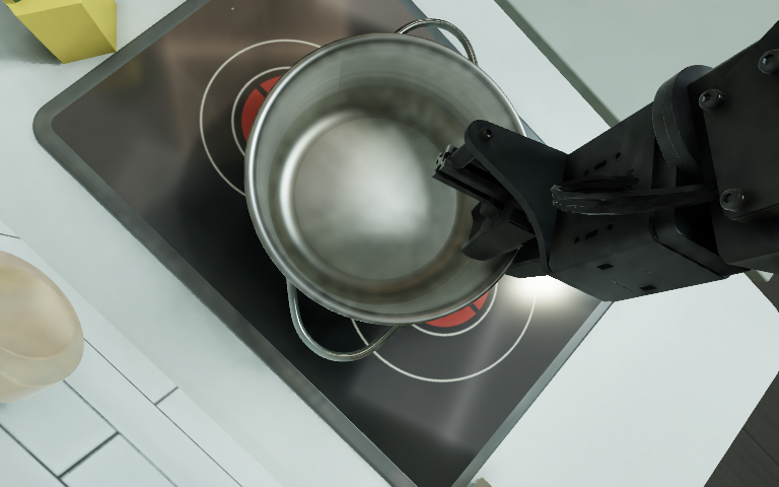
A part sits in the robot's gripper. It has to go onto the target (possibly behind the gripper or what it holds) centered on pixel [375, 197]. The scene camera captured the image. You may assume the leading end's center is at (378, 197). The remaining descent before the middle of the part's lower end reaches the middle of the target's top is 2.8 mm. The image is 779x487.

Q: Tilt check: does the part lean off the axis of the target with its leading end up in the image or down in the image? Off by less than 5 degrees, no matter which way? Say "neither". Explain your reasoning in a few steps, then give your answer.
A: Leading end at (378, 197)
50 mm back along its center line: (397, 176)
If it were straight, that would be at (399, 172)
The difference has a component of 3.7 px down in the image
At about 2.38 px/mm, that's 3.7 / 2.38 = 1.6 mm
Its rear end leans asin(1.6 / 50) = 2° that way, so its leading end points up in the image
So: neither
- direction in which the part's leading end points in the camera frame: [-0.18, 0.08, 0.98]
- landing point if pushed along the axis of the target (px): (377, 199)
